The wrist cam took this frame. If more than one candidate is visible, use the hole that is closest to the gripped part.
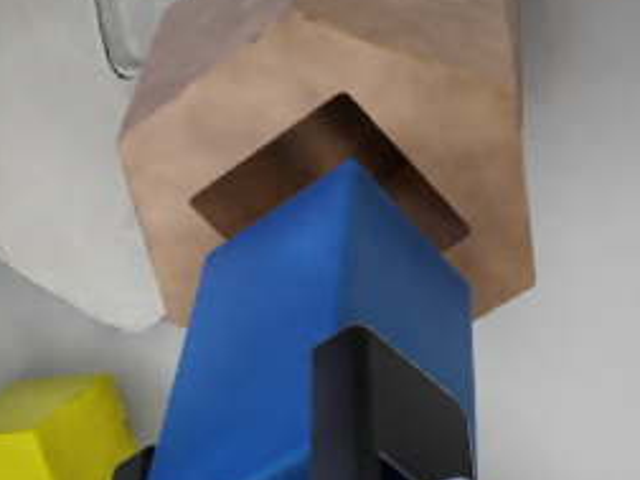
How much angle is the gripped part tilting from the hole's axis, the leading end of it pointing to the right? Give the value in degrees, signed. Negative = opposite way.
+1
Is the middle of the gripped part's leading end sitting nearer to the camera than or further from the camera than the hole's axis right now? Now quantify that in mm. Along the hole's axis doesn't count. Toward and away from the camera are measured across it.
8.9 mm further
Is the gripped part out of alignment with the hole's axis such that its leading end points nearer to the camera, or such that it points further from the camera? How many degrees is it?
1° nearer
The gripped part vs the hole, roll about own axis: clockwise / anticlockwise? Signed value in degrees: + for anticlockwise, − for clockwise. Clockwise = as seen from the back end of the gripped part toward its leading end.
0
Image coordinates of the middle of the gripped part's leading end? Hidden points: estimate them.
[338, 270]
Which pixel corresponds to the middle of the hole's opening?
[330, 217]
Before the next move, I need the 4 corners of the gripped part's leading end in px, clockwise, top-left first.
[202, 254], [352, 153], [475, 287], [326, 374]
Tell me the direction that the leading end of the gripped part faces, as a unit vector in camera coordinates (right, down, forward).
[0.08, -0.57, 0.82]
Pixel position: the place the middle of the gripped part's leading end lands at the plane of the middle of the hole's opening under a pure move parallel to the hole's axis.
[339, 266]
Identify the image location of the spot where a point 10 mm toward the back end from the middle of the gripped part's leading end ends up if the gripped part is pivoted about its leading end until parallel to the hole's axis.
[335, 310]
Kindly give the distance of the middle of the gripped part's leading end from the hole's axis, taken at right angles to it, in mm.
9.1
